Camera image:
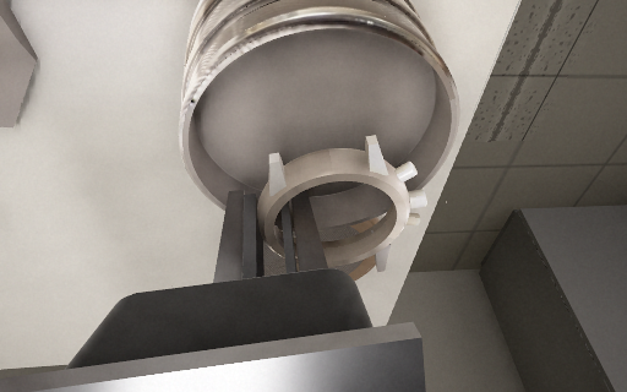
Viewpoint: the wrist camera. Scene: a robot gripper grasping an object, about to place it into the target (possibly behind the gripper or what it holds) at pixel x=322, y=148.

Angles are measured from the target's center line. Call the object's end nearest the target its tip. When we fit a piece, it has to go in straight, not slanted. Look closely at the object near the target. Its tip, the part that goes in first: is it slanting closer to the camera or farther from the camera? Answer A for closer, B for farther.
B

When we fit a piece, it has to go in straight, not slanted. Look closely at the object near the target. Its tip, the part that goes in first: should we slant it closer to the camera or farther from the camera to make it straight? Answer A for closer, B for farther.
A

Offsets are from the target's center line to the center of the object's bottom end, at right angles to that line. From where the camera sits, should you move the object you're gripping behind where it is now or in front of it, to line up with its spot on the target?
In front
